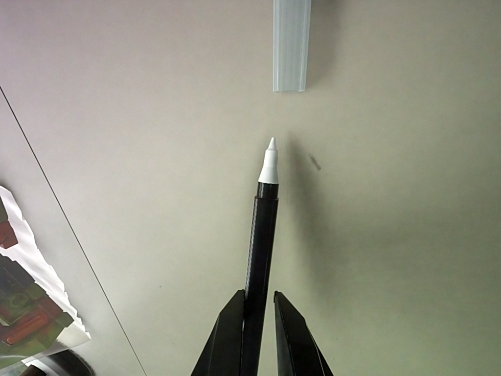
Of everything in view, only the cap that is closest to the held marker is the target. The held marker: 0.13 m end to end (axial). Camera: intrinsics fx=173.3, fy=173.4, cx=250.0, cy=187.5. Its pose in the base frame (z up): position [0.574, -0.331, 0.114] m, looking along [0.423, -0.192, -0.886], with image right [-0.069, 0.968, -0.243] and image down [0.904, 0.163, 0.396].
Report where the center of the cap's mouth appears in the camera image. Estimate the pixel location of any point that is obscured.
[289, 91]
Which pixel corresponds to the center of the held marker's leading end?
[273, 136]
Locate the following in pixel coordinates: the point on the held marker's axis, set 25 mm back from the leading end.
[266, 201]
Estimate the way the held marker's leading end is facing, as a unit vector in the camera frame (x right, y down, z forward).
[0.10, -0.99, -0.14]
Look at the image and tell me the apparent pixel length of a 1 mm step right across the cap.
3.0
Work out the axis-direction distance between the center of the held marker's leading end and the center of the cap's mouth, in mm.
15 mm
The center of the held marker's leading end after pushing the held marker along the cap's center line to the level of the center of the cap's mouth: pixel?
[274, 92]
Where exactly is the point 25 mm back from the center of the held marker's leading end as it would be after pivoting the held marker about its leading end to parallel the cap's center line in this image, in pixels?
[273, 195]
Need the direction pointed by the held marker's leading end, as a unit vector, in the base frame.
[-0.96, -0.04, -0.29]
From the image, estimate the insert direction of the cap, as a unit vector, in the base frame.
[-0.99, -0.12, 0.01]
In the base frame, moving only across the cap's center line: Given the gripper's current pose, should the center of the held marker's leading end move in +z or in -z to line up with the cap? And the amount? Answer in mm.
Can't tell exactly from this view: probably between 8 mm -z and 6 mm +z. A closer look or another angle would help.
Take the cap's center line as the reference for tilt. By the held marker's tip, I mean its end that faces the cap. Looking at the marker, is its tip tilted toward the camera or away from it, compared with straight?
away
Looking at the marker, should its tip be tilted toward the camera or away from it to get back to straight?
toward
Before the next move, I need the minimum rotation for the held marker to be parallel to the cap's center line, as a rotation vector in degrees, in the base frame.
[-2, 17, 4]
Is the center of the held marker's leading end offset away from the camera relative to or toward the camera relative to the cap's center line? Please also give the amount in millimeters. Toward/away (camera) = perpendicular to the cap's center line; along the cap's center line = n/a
Can't tell exactly from this view: probably between 10 mm toward and 4 mm away. A closer look or another angle would help.
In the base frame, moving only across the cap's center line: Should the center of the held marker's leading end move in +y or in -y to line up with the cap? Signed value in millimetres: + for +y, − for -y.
5
